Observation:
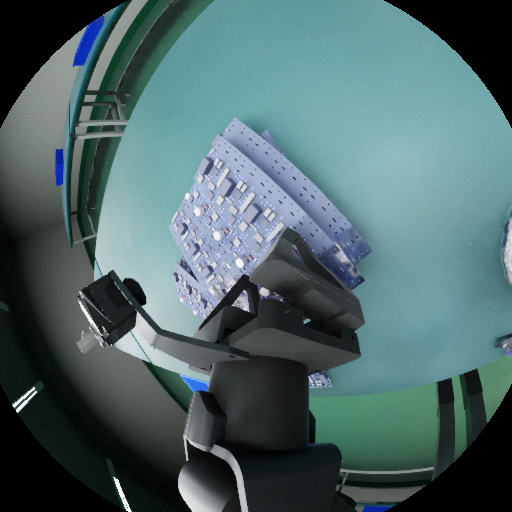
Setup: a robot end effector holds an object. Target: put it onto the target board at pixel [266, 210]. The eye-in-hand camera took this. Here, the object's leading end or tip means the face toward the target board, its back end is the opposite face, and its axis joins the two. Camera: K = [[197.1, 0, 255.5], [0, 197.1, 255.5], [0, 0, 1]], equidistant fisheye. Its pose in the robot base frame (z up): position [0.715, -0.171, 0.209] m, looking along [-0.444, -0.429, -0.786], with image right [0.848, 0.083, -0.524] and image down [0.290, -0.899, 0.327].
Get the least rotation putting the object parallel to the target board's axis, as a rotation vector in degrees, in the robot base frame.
[1, 1, 0]
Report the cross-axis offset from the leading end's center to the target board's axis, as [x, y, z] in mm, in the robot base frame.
[0.6, 21.9, 0.0]
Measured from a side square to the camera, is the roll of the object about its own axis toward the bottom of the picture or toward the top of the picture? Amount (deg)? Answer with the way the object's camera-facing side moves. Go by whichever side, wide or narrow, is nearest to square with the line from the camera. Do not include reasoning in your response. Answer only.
25 degrees up
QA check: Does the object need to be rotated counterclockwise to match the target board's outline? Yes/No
No
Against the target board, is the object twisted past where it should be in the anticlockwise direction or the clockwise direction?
anticlockwise
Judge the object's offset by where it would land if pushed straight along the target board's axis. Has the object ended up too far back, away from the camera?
Yes
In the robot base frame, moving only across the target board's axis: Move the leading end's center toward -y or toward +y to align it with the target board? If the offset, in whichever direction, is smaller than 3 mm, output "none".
+y
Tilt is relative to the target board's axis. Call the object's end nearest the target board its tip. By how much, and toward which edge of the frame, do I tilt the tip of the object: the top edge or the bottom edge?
2° toward the top edge
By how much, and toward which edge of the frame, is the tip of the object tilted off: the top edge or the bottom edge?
2° toward the bottom edge
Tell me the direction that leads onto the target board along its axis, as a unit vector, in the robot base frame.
[0.00, 0.00, -1.00]
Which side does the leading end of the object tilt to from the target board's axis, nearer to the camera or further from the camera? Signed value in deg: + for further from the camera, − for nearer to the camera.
0
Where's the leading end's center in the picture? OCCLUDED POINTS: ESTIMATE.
(254, 235)
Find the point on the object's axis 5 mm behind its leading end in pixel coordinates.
(251, 236)
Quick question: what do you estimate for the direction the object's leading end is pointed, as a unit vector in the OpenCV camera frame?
[0.54, -0.30, 0.79]
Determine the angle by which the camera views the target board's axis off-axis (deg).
30
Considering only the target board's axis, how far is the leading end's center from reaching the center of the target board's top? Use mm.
17 mm
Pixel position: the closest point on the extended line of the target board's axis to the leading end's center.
(257, 212)
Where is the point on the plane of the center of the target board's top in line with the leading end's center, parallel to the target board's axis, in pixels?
(263, 230)
